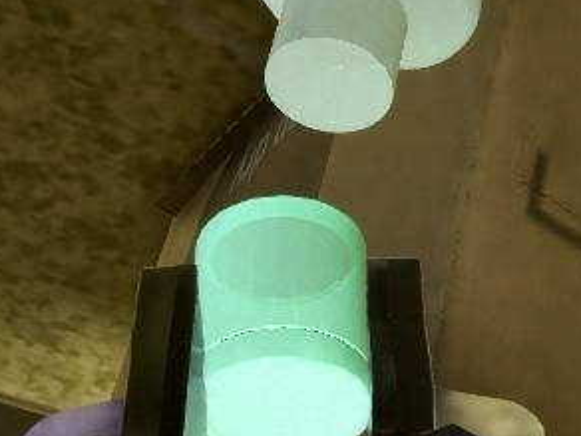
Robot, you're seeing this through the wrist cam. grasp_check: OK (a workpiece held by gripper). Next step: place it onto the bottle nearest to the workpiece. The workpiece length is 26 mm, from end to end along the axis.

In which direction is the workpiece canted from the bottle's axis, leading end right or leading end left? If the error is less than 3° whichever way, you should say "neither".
Left
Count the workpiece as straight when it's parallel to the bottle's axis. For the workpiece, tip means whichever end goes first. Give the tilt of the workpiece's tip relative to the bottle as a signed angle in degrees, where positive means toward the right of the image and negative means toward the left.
-11°
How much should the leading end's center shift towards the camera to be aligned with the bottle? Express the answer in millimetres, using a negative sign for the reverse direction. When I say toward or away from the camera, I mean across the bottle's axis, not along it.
+10.9
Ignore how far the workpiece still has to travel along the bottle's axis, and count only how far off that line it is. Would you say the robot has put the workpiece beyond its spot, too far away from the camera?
Yes
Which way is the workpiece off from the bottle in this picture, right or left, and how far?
Left, 0.8 mm
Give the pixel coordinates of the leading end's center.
(280, 250)
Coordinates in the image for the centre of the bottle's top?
(328, 86)
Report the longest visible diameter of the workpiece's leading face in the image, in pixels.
170 px
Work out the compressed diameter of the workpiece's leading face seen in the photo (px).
107 px
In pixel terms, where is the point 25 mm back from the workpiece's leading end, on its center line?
(282, 408)
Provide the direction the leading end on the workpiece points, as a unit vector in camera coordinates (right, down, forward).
[0.02, -0.80, 0.60]
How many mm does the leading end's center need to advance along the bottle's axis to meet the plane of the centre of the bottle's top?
20.7 mm
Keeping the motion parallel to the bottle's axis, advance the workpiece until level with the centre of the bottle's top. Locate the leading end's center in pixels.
(309, 138)
